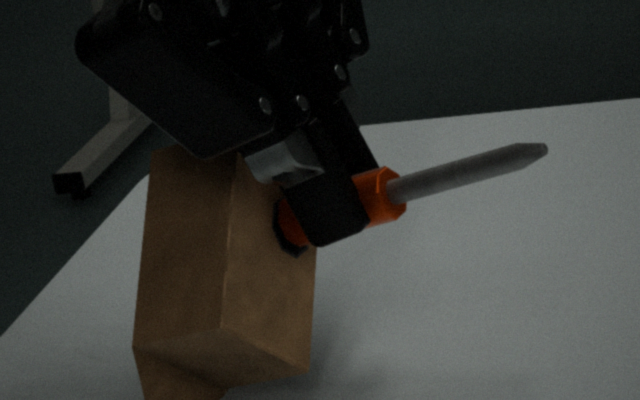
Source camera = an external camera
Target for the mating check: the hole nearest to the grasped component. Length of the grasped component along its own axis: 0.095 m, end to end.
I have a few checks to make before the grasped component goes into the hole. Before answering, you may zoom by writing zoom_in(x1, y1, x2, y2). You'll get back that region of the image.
zoom_in(150, 80, 420, 350)
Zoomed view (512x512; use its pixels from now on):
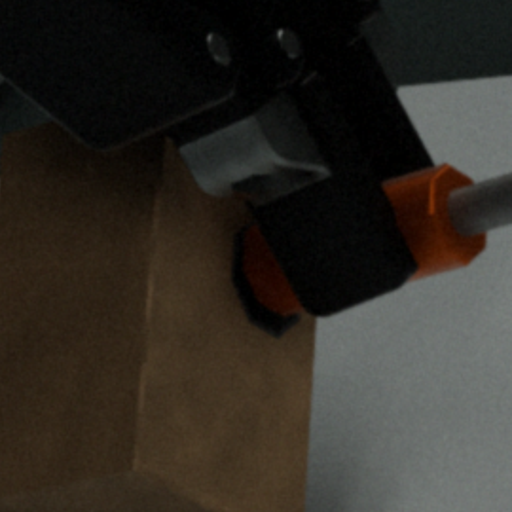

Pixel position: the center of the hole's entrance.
(267, 277)

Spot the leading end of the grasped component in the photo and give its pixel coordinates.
(269, 268)

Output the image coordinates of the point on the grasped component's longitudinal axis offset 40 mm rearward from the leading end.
(461, 212)

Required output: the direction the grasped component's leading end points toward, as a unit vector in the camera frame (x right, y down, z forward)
[-0.79, 0.23, 0.57]

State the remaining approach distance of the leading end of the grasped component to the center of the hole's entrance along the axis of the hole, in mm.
2 mm

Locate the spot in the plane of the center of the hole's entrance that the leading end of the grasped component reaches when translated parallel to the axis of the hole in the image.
(258, 270)

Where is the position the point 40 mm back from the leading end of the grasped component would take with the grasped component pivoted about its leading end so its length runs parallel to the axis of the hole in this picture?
(465, 220)

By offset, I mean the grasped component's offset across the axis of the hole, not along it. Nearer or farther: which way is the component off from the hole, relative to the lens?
Nearer

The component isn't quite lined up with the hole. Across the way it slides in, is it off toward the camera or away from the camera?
toward

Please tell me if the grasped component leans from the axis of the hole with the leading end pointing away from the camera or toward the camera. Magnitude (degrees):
away, 1 degree

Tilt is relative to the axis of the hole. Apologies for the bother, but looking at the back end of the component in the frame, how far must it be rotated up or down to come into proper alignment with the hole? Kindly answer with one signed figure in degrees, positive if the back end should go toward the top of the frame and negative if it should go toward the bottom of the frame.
-2°

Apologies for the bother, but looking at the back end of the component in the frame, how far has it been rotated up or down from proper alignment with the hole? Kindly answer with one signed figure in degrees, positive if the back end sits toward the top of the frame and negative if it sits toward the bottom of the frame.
+2°

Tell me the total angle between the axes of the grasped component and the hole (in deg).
2 degrees
